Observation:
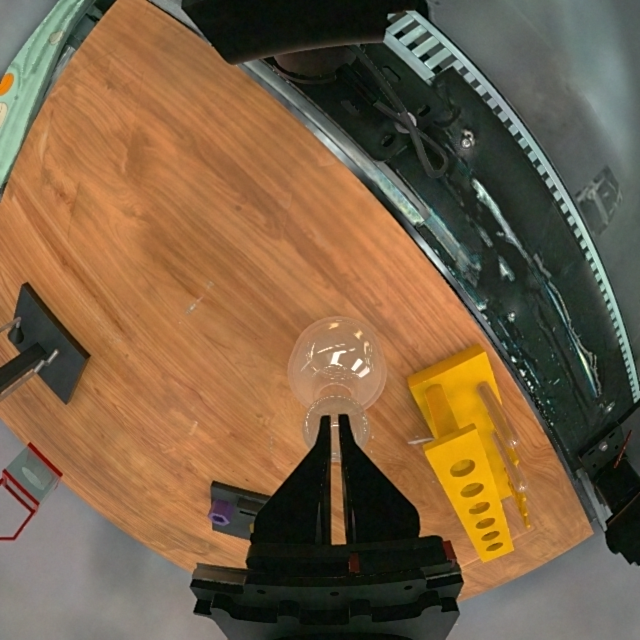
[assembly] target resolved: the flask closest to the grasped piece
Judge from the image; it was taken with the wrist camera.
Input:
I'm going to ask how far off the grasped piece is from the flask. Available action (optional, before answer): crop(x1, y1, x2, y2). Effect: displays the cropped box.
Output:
crop(270, 350, 410, 490)
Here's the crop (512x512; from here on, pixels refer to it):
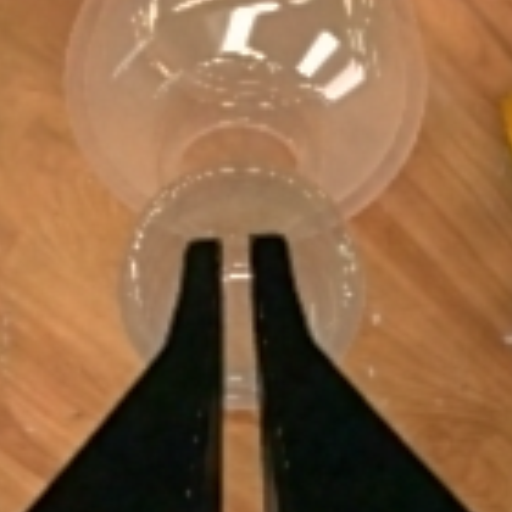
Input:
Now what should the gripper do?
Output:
Tilt the grasped piece's rear end 24° to the far side, pivoting on its leading end. Shift the grasped piece 1.6 mm left. Then slide it straight on.
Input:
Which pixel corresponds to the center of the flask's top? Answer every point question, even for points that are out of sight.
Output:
x=238, y=181
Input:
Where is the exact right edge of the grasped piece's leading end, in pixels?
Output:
x=359, y=279
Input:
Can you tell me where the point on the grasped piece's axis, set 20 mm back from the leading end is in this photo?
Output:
x=241, y=310
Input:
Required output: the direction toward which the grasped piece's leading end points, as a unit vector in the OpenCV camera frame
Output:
[0.05, 0.04, 1.00]
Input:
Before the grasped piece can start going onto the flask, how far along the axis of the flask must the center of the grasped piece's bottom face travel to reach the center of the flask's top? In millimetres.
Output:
26.4 mm
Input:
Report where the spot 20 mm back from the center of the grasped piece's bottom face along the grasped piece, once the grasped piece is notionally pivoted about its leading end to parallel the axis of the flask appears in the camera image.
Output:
x=235, y=357
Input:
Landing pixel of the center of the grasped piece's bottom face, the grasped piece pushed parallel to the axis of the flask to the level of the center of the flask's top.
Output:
x=247, y=180
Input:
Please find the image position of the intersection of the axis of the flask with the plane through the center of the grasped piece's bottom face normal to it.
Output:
x=231, y=275
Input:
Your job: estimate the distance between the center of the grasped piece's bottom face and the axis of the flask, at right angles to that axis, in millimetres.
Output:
1.6
